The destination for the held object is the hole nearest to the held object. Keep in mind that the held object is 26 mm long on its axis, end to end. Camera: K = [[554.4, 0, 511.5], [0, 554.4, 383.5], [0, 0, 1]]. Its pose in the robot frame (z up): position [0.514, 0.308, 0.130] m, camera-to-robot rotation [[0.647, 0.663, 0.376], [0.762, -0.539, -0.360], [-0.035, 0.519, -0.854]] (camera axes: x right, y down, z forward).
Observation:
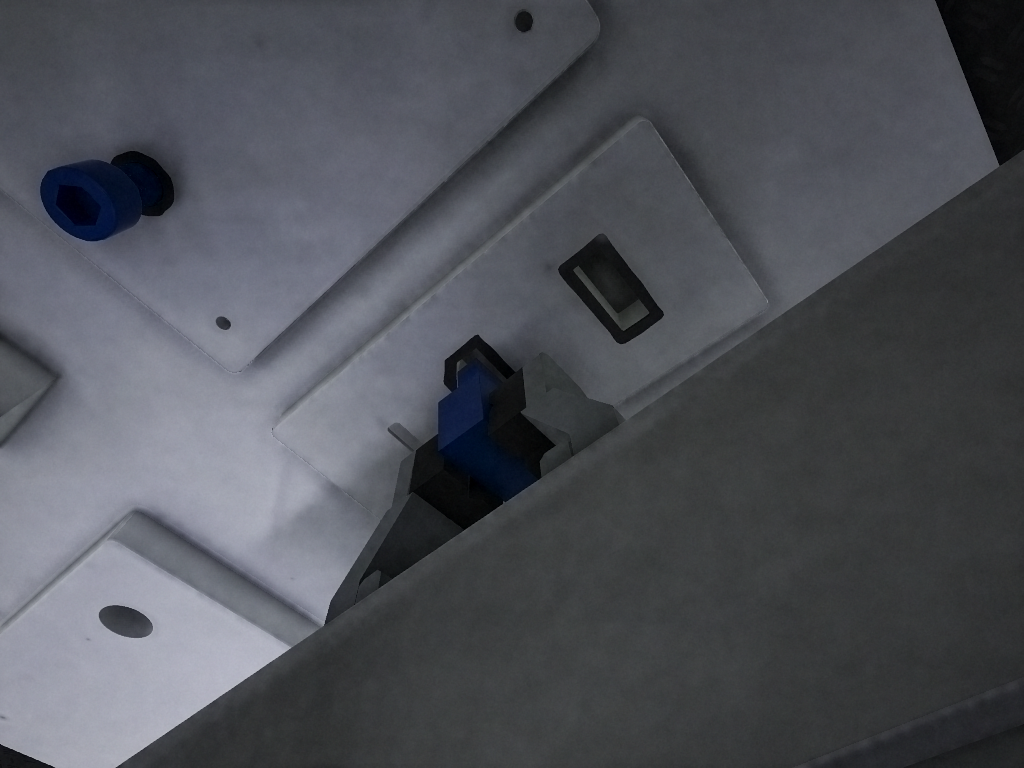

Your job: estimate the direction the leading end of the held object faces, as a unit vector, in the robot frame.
[-0.15, -0.06, -0.99]
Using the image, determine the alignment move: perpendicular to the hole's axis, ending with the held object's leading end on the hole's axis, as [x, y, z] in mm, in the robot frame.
[0.1, -0.3, 0.0]
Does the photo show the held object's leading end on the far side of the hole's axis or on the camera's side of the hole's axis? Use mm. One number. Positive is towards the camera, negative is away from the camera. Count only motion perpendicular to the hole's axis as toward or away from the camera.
0.3
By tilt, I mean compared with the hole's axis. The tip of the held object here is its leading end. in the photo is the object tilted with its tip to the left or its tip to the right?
left
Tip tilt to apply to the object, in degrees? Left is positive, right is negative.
-9°
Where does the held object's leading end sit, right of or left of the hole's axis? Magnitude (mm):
right, 0.1 mm
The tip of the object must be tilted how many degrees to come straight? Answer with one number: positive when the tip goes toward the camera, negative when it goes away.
-3°
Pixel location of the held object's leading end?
[486, 388]
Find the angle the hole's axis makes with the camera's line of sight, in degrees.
32°
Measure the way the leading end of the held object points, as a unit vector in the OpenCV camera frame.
[-0.11, -0.58, 0.81]
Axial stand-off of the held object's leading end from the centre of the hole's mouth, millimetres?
1.6 mm
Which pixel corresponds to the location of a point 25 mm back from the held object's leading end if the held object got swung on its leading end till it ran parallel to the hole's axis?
[477, 453]
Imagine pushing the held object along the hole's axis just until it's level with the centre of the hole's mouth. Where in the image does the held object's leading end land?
[487, 384]
